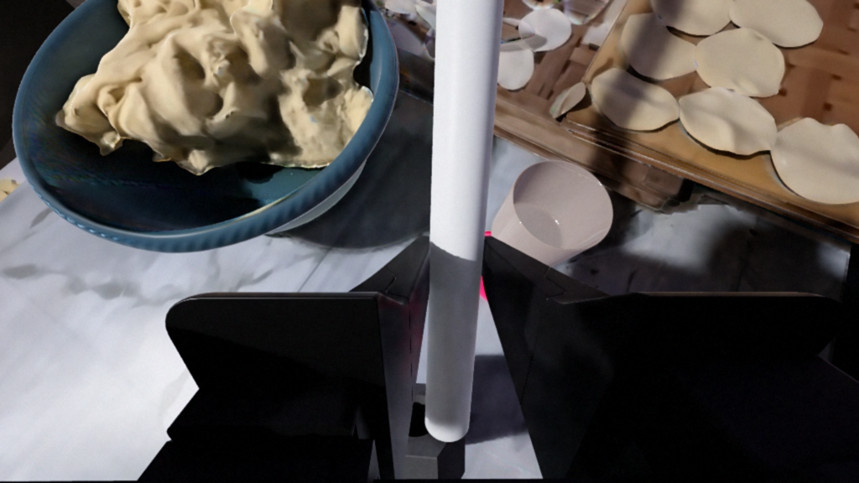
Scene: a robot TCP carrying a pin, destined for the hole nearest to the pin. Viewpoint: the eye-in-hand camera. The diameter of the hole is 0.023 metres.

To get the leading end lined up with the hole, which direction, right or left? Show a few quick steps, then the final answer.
Leading end at [446, 421], hole at [416, 414]
Gap along the axis ≈ 1.6 mm
Pushed straight in, it lands at [446, 424]
Its miss has a component of 29.9 px right
Scale that way ≈ 2.14 px/mm
Offset = 29.9 / 2.14 = 14.0 mm
So: Left
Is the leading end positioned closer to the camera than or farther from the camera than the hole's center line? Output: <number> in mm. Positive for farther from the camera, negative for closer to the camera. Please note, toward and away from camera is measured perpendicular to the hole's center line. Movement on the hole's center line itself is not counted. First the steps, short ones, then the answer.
Leading end at [446, 421], hole at [416, 414]
Gap along the axis ≈ 1.6 mm
Pushed straight in, it lands at [446, 424]
Its miss has a component of 11.4 px closer to the camera
Scale that way ≈ 1.88 px/mm
Offset = 11.4 / 1.88 = 6.1 mm
So: -6.1
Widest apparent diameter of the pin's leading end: 45 px
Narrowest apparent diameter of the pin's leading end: 38 px
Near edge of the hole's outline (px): [416, 436]
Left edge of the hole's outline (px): [392, 415]
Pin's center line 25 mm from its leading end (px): [449, 375]
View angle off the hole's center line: 43°
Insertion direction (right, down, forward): [0.03, 0.96, 0.26]
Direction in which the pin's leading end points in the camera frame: [-0.03, 0.96, 0.27]
